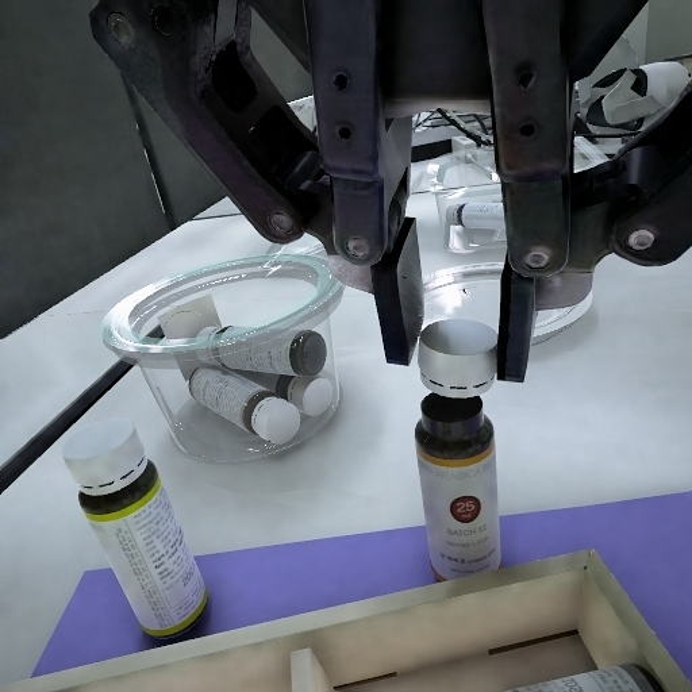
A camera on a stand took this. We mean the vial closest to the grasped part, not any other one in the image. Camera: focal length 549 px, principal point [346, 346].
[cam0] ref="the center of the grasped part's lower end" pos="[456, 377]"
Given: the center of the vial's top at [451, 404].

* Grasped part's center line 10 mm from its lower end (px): [458, 346]
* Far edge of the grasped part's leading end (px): [455, 358]
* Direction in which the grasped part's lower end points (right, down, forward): [0.06, 0.87, 0.49]
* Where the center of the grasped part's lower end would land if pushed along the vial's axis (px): [459, 409]
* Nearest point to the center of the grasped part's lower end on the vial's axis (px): [448, 373]
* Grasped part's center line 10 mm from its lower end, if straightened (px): [454, 346]

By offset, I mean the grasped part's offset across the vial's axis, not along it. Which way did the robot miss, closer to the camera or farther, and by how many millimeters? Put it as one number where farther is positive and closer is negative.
-2.8 mm

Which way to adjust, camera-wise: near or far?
Far.

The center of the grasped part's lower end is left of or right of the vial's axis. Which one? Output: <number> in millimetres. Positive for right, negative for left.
2.3

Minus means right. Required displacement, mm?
2.3 mm

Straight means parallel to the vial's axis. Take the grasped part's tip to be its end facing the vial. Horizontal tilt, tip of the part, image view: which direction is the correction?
Right

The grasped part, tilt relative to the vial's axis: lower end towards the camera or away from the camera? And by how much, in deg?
2° away

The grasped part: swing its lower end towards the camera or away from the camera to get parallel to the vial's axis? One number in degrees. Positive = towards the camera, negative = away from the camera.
2
